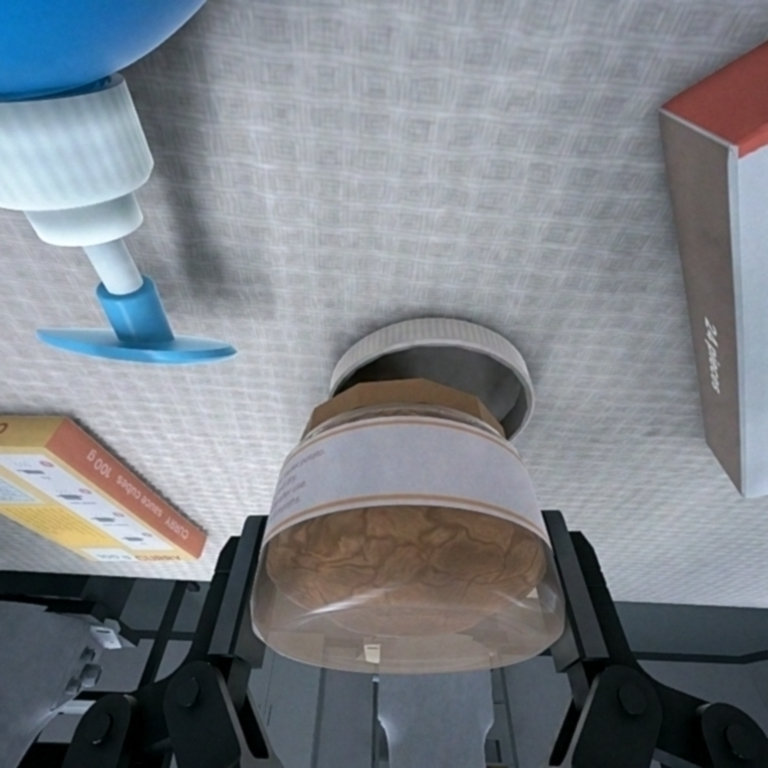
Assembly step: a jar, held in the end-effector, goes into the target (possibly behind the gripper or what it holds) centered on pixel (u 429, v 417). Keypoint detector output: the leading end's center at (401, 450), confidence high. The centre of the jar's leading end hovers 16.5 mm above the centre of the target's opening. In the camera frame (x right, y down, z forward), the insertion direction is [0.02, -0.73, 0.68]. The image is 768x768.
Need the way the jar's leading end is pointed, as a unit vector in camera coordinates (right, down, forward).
[0.02, -0.70, 0.72]
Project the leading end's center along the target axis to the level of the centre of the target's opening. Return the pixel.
(400, 416)
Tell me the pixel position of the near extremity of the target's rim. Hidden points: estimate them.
(429, 345)
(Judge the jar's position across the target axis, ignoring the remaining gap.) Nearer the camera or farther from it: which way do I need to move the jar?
Farther from it.
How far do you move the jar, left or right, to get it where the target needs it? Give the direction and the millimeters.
11.5 mm right
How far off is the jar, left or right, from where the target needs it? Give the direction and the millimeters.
11.5 mm left
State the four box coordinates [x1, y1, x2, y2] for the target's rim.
[334, 345, 527, 466]
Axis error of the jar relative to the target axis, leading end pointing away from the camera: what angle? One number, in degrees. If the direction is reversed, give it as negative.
3
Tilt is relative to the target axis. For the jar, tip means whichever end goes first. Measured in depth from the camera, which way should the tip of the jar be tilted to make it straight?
Toward the camera
